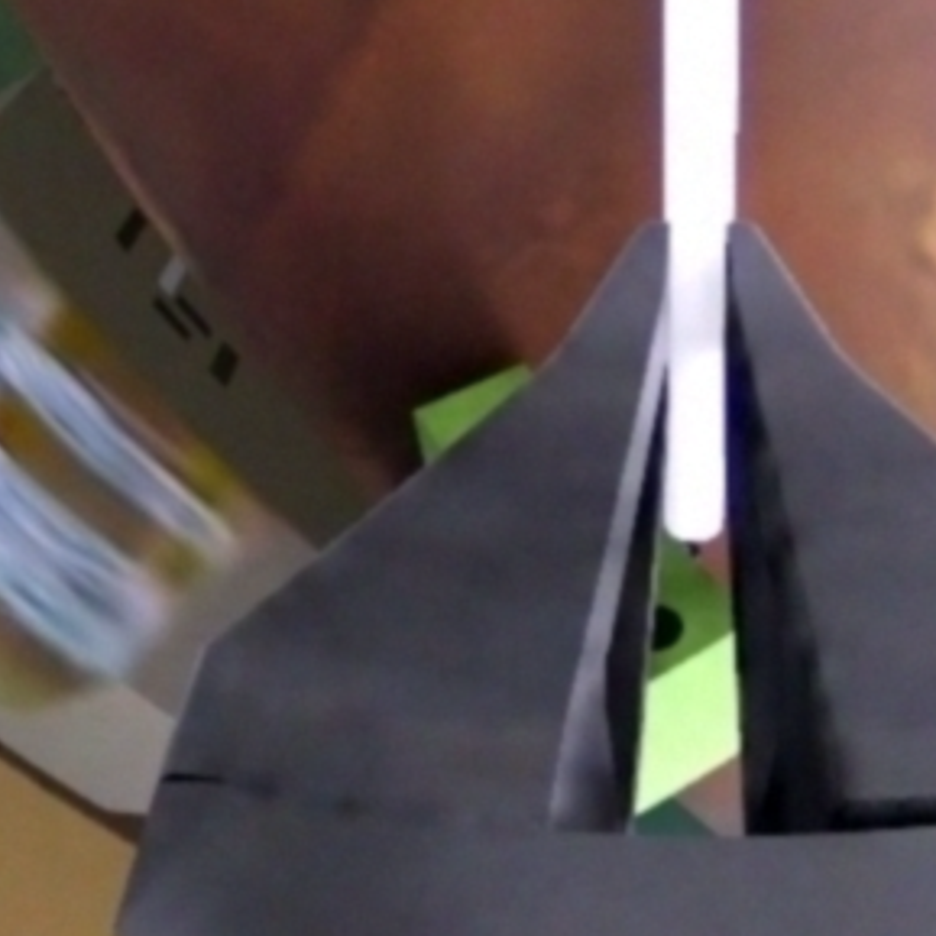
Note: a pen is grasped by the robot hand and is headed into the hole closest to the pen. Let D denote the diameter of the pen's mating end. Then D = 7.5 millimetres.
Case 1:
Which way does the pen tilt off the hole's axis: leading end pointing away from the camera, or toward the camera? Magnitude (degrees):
11° toward
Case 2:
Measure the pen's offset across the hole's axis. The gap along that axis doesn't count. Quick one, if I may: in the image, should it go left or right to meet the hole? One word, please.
left
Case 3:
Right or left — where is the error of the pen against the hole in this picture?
Right
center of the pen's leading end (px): (693, 521)
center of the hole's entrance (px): (655, 627)
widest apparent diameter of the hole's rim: 57 px
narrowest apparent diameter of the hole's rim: 46 px
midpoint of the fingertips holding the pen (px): (697, 263)
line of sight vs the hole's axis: 30°
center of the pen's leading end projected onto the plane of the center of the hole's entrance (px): (690, 628)
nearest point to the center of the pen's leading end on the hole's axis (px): (652, 520)
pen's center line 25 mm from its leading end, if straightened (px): (695, 397)
